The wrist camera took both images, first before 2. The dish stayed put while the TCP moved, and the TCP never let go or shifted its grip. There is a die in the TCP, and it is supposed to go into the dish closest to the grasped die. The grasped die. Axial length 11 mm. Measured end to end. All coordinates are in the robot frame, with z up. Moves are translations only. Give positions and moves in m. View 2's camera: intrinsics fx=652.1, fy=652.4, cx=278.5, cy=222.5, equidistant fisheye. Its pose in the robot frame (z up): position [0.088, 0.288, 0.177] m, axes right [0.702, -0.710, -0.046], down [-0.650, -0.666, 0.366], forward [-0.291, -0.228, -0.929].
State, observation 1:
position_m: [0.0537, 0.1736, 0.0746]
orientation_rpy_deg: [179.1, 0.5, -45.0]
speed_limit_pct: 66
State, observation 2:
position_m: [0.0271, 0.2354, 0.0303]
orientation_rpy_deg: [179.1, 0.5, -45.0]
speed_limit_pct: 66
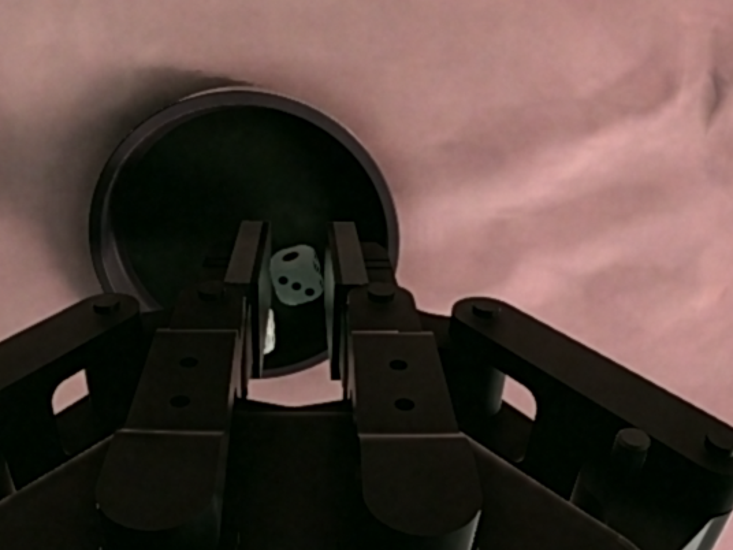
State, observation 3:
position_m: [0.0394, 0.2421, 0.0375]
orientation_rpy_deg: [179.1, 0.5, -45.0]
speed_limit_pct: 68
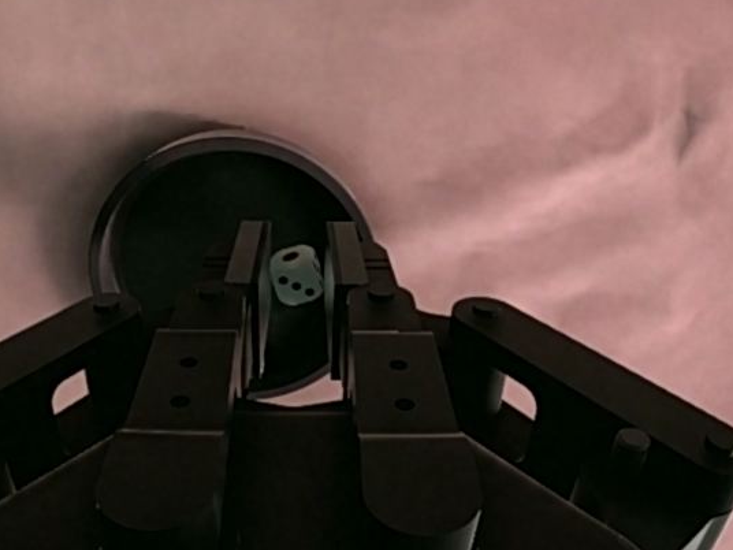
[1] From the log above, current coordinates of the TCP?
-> [0.0394, 0.2421, 0.0375]
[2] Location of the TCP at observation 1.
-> [0.0537, 0.1736, 0.0746]
